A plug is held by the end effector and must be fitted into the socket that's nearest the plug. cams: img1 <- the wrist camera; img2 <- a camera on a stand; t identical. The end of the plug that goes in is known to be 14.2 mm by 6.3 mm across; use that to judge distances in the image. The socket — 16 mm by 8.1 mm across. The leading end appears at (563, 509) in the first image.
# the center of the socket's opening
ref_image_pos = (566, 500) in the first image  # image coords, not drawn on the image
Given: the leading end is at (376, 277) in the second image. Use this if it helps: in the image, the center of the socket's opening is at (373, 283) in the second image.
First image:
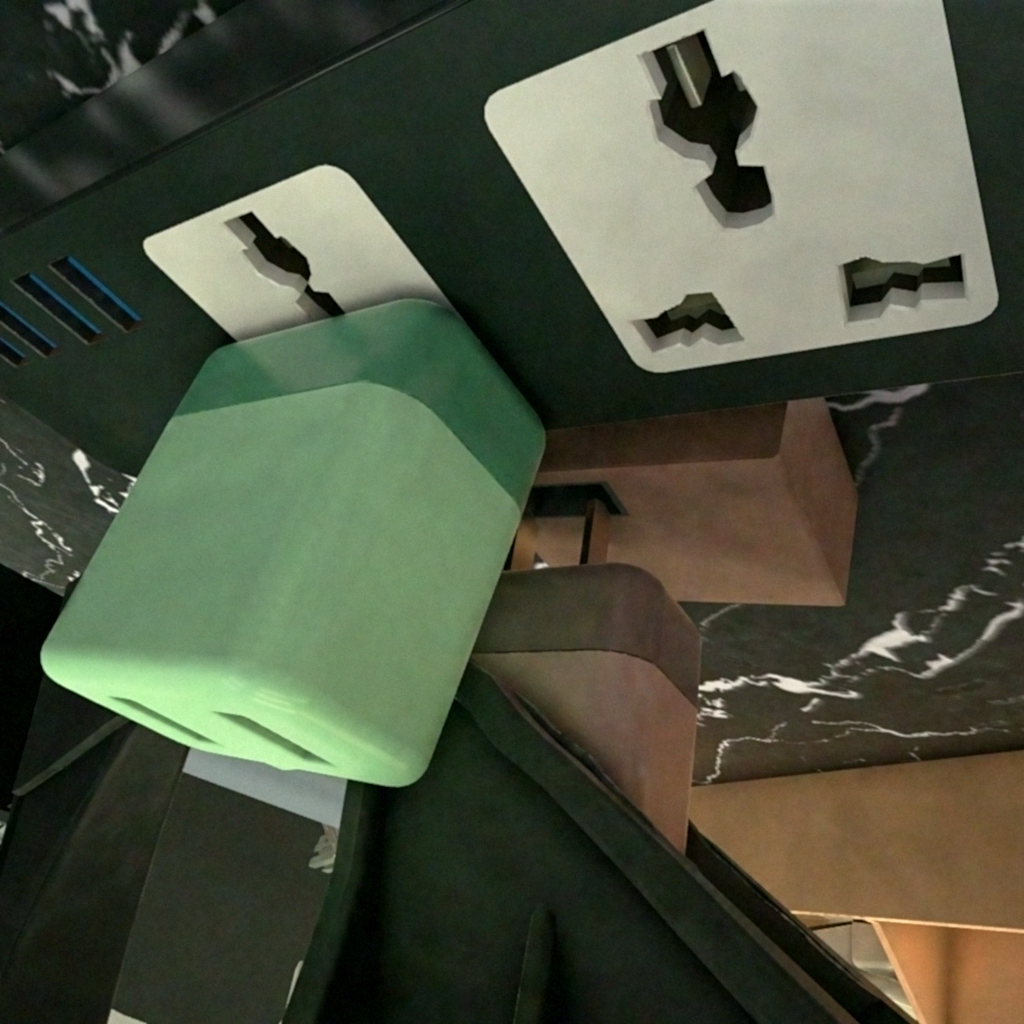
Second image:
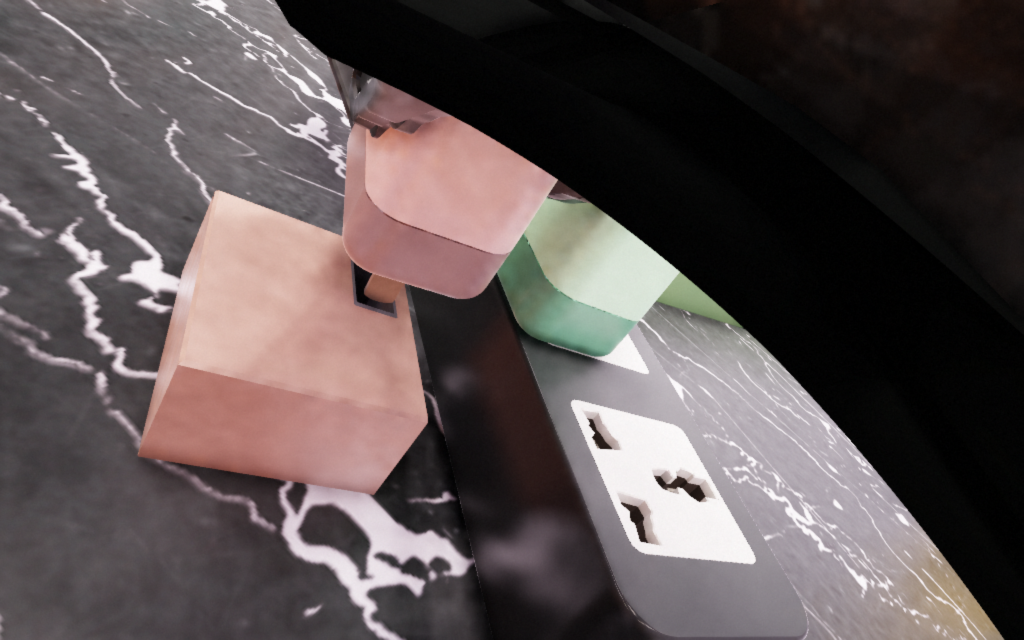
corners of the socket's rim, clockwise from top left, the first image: (511, 488), (600, 483), (622, 513), (534, 516)
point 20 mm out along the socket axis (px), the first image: (530, 613)
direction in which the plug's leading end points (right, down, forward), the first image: [0.16, -0.86, 0.48]
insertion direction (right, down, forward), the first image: [0.29, -0.83, 0.47]
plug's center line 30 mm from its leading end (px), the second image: (439, 163)
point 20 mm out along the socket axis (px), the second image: (418, 207)
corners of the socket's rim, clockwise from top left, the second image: (352, 255), (387, 267), (394, 314), (356, 301)
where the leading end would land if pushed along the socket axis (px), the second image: (373, 283)
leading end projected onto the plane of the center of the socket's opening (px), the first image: (566, 500)

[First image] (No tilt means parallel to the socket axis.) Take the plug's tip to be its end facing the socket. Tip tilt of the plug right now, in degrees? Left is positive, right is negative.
+8°

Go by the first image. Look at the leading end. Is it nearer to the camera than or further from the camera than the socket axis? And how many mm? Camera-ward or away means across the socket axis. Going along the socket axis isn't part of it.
0 mm

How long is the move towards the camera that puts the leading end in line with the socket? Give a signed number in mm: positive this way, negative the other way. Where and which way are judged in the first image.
0

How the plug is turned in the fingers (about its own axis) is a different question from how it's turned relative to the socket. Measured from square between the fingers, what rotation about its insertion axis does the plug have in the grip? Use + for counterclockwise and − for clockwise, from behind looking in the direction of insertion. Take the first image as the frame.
-3°

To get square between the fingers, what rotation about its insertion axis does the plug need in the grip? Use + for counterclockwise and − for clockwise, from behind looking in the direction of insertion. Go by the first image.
3°
